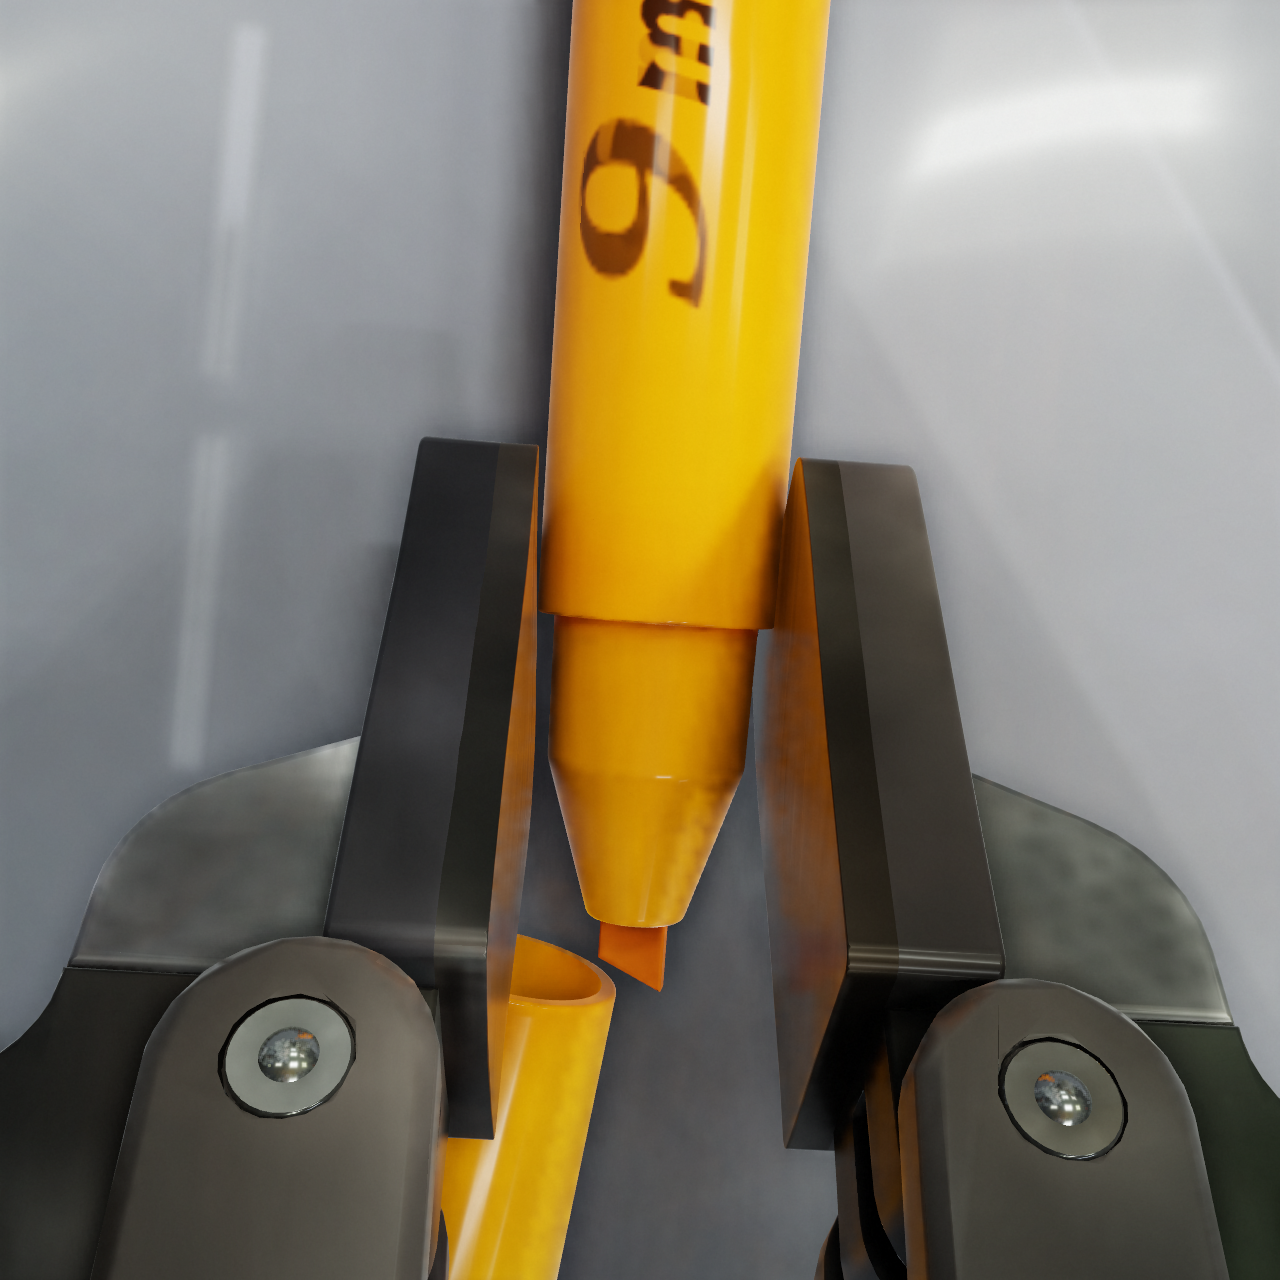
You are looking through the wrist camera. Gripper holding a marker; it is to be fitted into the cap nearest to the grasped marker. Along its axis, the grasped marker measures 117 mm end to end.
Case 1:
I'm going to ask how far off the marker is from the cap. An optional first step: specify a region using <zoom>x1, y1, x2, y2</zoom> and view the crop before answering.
<zoom>330, 420, 1050, 1140</zoom>
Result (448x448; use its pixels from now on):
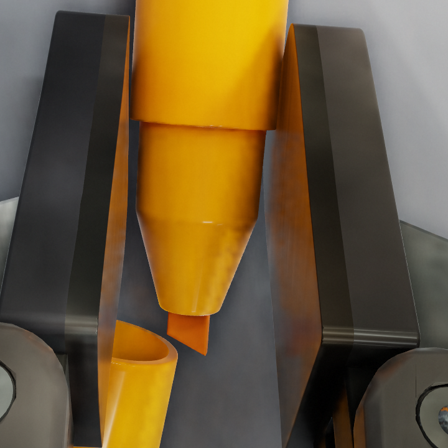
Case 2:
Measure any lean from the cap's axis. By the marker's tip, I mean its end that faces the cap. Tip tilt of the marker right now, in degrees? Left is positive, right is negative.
-10°
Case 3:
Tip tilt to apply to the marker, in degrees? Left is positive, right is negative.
+10°
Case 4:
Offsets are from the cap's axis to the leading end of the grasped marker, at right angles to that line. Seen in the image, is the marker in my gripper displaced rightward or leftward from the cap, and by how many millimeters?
Rightward, 9 mm
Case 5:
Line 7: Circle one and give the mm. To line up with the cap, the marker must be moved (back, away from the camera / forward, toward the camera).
Back, away from the camera, 2 mm
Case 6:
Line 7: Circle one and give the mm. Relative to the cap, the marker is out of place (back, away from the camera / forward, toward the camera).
Forward, toward the camera, 2 mm
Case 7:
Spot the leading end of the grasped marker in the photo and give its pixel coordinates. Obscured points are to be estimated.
(191, 352)
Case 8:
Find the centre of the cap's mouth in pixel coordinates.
(112, 337)
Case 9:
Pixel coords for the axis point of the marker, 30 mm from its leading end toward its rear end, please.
(210, 89)
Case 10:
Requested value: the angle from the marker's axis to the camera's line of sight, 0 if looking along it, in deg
73 deg
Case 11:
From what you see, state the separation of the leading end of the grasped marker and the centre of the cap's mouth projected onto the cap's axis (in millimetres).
1 mm
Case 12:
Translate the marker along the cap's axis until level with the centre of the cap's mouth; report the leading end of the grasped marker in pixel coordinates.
(188, 364)
